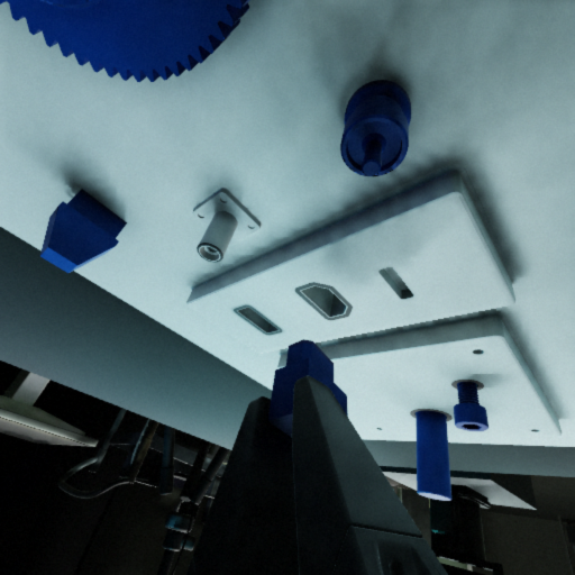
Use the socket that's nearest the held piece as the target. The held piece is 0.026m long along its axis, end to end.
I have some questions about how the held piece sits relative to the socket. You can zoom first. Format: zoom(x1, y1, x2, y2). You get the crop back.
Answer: zoom(250, 240, 400, 390)
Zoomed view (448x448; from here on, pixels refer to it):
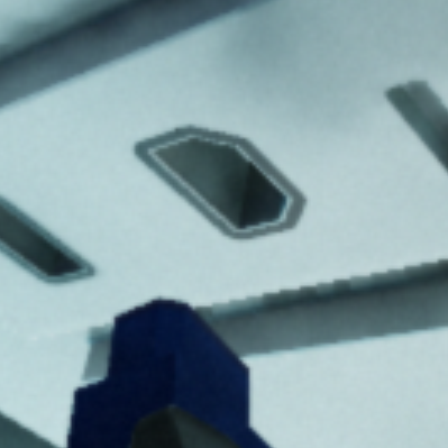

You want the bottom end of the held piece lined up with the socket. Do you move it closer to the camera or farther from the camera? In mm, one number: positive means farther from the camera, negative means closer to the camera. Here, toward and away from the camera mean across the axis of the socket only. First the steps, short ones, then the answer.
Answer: Leading end at [187, 348], socket at [228, 183]
Gap along the axis ≈ 23.5 mm
Pushed straight in, it lands at [220, 175]
Its miss has a component of 7.1 px closer to the camera
Scale that way ≈ 4.64 px/mm
Offset = 7.1 / 4.64 = 1.5 mm
=> 1.5

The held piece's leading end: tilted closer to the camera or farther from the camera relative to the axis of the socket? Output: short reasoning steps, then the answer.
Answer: If it were straight, the held piece would be seen about 65° from end-on
It's seen about 51° from end-on
Its back end leans 65 - 51 = 14° closer to the camera, so its leading end points farther from the camera
=> farther

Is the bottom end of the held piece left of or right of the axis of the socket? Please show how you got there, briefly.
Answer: Leading end at [187, 348], socket at [228, 183]
Gap along the axis ≈ 23.5 mm
Pushed straight in, it lands at [220, 175]
Its miss has a component of 9.2 px left
Scale that way ≈ 8.15 px/mm
Offset = 9.2 / 8.15 = 1.1 mm
=> left
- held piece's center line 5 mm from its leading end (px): [186, 385]
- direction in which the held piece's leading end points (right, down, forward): [0.10, -0.63, 0.77]
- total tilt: 16°
